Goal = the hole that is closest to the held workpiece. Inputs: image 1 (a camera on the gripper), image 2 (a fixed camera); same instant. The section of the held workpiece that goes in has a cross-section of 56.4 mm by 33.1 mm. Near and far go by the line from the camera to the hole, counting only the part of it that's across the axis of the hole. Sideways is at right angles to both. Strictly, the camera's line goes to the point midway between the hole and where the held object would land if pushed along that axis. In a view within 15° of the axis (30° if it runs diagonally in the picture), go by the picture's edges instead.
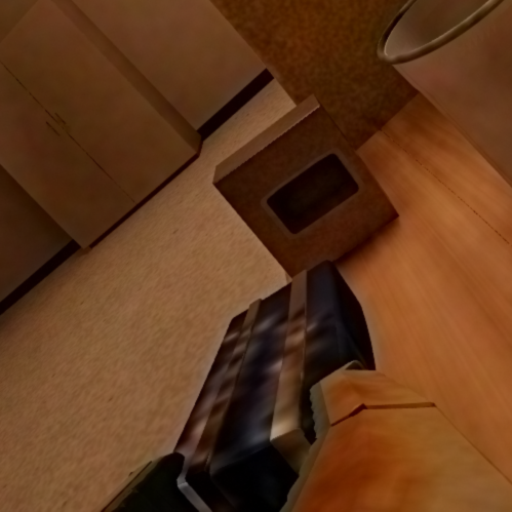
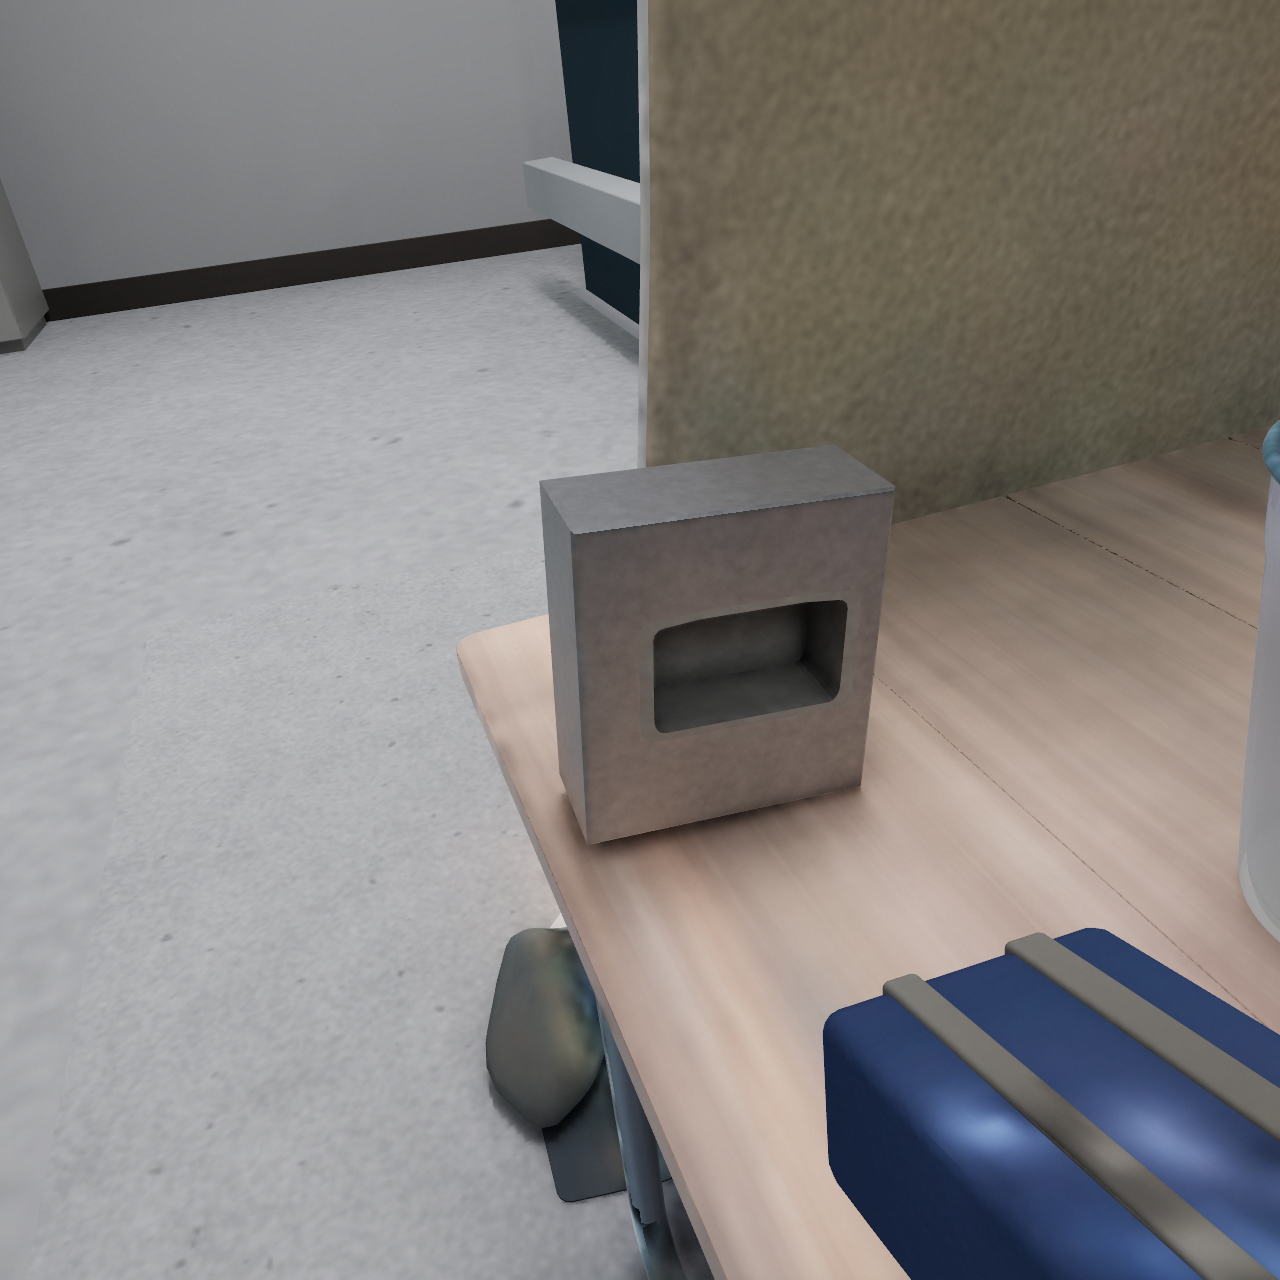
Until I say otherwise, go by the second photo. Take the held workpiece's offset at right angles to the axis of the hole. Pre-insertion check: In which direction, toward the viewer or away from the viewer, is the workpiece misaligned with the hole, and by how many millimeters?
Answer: Toward the viewer, 18.4 mm
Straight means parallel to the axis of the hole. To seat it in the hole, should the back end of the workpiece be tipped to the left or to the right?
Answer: left
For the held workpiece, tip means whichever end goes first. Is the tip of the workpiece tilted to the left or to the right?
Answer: The tip is tilted to the left.
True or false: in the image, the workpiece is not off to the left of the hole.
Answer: False
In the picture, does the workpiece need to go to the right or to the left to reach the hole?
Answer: It needs to go to the right.
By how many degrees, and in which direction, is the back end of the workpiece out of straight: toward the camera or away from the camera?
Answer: 11°, toward the camera
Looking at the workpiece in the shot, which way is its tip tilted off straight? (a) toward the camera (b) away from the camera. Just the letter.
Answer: b
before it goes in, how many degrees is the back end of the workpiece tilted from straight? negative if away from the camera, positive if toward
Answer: +11°
